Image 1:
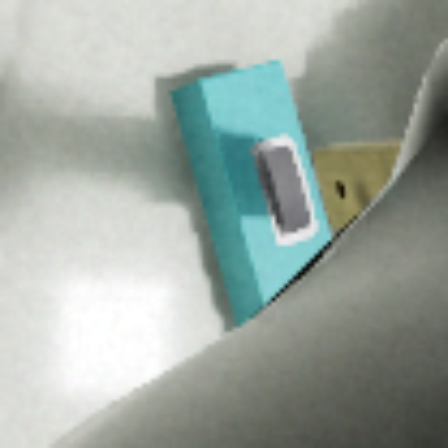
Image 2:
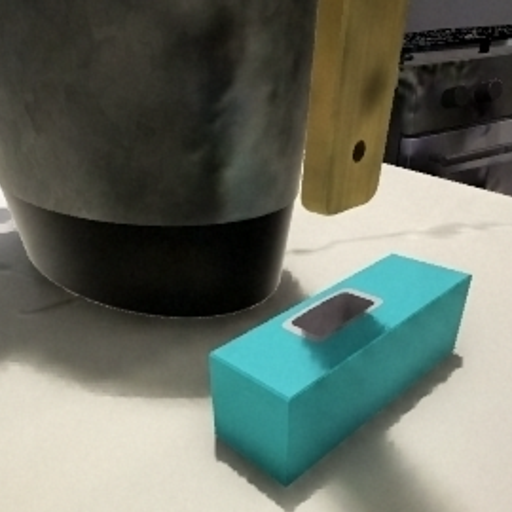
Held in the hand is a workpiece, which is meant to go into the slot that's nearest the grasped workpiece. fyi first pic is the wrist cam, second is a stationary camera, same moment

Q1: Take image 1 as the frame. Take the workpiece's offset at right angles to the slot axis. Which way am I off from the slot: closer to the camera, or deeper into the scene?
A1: Deeper into the scene.
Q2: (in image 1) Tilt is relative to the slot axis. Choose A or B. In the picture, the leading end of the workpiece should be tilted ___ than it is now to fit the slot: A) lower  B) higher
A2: A
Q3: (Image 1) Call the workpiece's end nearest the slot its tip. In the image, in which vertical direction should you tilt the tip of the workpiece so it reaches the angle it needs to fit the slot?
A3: Down
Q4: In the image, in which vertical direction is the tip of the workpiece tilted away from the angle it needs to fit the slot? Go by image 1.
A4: Up
